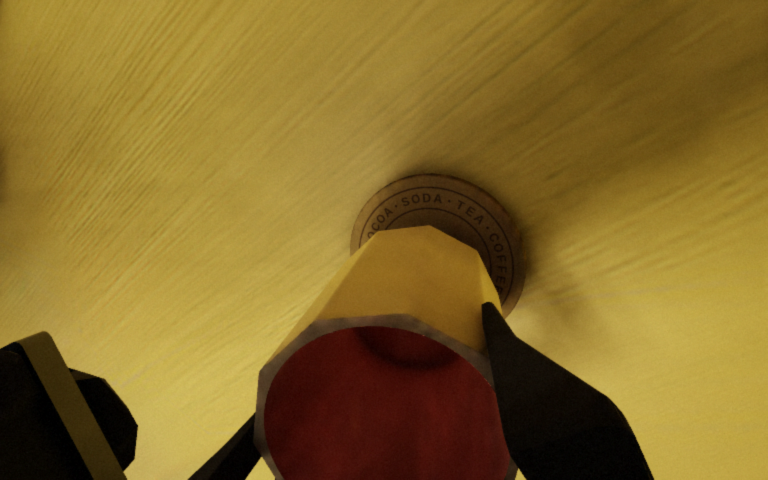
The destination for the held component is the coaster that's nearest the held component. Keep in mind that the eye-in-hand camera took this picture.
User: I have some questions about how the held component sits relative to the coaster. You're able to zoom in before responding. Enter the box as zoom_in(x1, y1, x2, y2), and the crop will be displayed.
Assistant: zoom_in(210, 60, 630, 480)
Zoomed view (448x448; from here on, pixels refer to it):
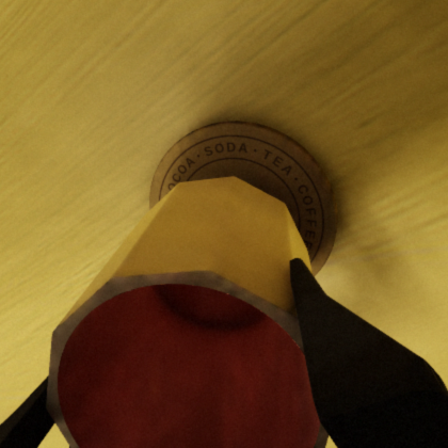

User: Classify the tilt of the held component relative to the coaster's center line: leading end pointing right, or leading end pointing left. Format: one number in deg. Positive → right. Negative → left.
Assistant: -11

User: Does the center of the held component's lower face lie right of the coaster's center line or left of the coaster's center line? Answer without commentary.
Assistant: left

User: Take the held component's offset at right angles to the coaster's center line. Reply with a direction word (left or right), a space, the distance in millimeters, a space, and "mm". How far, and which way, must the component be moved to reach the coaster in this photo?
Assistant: right 2.0 mm

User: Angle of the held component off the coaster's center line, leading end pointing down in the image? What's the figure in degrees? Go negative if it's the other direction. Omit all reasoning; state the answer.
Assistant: 5

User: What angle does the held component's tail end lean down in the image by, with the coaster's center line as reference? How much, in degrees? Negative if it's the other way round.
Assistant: -5

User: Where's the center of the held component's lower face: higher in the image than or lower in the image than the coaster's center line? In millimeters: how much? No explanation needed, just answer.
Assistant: lower, 10.7 mm

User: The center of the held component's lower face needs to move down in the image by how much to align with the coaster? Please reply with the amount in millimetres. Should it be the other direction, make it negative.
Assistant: -10.7
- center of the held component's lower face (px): [219, 257]
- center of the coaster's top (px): [236, 217]
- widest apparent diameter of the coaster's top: 195 px
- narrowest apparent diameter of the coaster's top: 172 px
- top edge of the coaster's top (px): [240, 122]
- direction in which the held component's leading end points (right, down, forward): [0.16, -0.28, 0.95]
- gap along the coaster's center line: 23.6 mm
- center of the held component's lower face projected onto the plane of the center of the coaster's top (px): [232, 236]
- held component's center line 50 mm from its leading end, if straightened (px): [182, 316]
